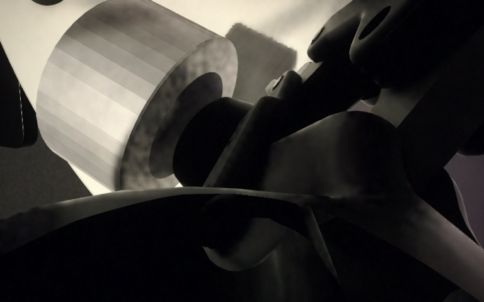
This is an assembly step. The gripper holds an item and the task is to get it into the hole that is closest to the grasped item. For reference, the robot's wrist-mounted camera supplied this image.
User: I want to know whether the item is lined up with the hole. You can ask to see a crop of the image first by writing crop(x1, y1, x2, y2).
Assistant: crop(80, 10, 270, 200)
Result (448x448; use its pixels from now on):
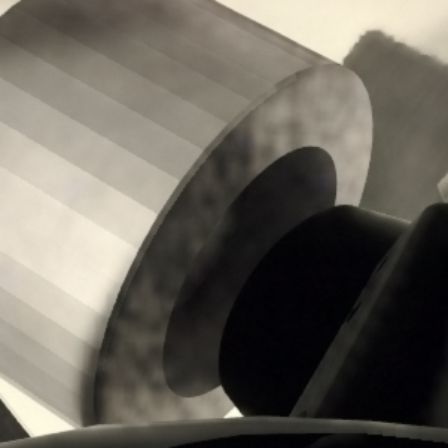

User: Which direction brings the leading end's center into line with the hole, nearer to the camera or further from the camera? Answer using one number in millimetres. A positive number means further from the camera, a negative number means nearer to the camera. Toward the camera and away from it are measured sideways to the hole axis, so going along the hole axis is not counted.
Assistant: -3.4

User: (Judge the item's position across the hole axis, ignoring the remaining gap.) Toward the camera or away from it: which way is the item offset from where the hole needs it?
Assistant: Away

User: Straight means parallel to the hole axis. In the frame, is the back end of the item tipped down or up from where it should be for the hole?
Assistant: down

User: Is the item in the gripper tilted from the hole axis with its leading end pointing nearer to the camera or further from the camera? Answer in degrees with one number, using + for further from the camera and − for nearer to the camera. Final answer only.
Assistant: 11

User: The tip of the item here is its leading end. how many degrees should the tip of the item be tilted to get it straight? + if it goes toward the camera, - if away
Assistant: +11°
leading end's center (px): [301, 306]
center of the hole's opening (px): [259, 276]
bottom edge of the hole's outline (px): [186, 397]
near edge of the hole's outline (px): [203, 243]
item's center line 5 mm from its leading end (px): [319, 318]
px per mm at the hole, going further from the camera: 1.8
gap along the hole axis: 9.8 mm
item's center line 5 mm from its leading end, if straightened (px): [321, 318]
